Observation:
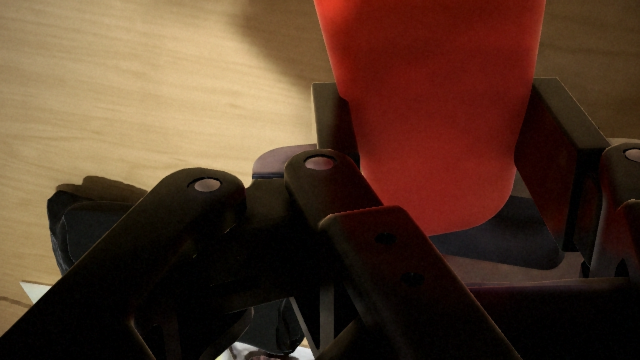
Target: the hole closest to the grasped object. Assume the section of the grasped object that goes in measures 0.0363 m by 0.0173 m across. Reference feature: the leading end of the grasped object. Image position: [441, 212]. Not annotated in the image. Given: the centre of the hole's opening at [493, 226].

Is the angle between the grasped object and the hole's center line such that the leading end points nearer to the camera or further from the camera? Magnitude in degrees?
nearer, 6°

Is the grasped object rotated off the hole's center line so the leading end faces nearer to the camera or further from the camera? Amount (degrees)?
nearer, 6°

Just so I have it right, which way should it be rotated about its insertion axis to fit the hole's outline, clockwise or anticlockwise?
Clockwise

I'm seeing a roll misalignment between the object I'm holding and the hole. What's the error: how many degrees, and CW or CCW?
21° CCW

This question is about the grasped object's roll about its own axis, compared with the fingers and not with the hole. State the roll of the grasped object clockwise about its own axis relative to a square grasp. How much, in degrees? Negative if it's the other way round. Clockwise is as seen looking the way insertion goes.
-5

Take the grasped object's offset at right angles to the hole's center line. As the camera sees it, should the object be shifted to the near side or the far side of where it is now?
the near side

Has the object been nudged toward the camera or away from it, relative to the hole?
Away from it

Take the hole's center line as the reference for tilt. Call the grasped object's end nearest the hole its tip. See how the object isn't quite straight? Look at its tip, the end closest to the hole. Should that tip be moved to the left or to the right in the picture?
Left

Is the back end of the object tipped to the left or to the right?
left

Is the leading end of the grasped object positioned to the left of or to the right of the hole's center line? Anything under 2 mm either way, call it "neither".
left

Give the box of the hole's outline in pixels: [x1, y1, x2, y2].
[415, 183, 570, 273]

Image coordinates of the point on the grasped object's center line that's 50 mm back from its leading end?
[434, 101]

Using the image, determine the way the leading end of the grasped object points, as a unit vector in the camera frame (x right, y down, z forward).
[0.16, 0.53, 0.83]

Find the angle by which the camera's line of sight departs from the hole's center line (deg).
22°

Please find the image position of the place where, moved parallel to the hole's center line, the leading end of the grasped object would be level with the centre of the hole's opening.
[441, 214]
